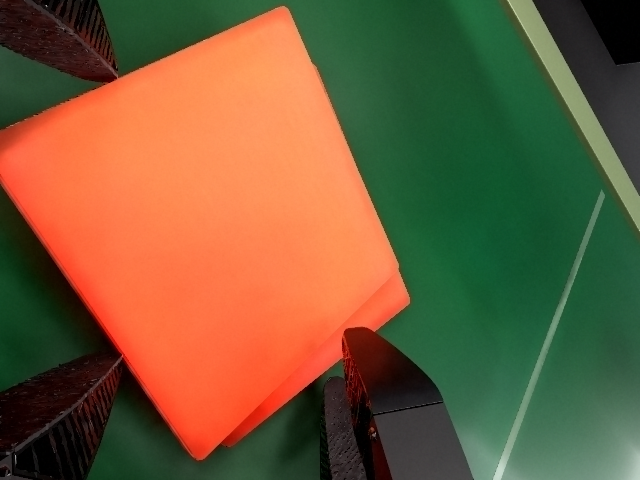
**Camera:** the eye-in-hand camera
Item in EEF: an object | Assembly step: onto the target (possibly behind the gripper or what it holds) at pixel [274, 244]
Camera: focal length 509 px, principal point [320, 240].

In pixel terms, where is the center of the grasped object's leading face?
[230, 223]
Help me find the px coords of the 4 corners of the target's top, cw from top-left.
[56, 154], [315, 61], [412, 301], [225, 462]
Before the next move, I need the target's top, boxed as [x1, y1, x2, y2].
[56, 61, 412, 462]
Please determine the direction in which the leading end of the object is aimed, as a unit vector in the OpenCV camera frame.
[-0.62, -0.06, 0.78]
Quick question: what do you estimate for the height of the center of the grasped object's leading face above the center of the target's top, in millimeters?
10.9
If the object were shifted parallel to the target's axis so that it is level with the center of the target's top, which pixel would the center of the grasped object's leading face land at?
[219, 225]
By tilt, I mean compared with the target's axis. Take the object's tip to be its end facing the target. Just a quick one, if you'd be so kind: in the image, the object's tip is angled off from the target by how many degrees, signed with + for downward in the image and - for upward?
-7°
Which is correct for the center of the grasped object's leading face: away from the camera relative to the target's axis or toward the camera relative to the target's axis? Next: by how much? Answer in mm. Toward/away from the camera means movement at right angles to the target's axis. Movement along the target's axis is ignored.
26.7 mm toward
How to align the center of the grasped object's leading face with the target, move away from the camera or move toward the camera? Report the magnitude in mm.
26.7 mm away
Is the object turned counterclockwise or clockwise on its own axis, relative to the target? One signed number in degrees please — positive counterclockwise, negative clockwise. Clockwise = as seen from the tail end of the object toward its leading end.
7
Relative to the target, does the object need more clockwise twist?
Yes.
